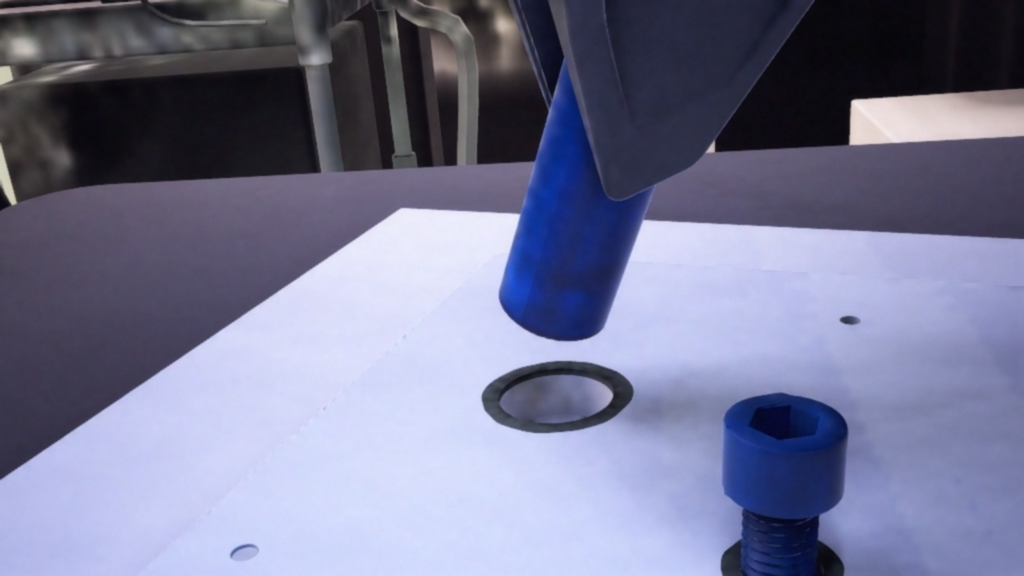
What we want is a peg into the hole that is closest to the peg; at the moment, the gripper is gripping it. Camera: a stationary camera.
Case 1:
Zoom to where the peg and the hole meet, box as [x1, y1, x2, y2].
[380, 100, 770, 490]
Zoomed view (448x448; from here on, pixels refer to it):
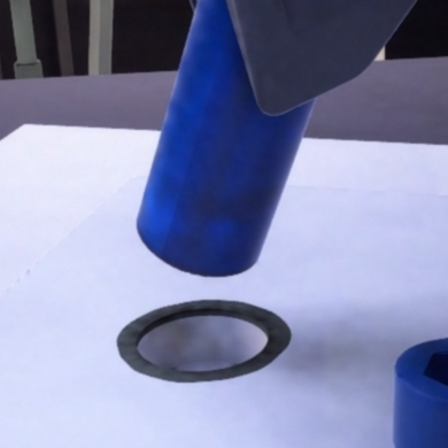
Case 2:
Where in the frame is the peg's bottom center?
(197, 237)
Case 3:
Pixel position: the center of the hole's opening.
(201, 338)
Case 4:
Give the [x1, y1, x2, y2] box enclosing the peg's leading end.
[135, 198, 259, 280]
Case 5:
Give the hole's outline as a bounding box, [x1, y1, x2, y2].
[137, 308, 268, 370]
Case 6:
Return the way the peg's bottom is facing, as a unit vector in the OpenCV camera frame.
[-0.23, 0.78, 0.58]
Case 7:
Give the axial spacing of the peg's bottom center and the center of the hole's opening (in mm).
14.1 mm
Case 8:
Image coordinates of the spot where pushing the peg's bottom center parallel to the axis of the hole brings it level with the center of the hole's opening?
(205, 338)
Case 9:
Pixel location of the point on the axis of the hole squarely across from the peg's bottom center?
(194, 237)
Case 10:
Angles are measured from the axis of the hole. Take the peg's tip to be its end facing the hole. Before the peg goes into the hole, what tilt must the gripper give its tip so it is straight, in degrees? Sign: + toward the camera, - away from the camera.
+15°
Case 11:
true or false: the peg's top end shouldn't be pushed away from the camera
false
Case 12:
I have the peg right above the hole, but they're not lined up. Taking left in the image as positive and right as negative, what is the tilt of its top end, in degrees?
-18°
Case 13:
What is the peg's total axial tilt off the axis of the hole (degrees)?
23 degrees
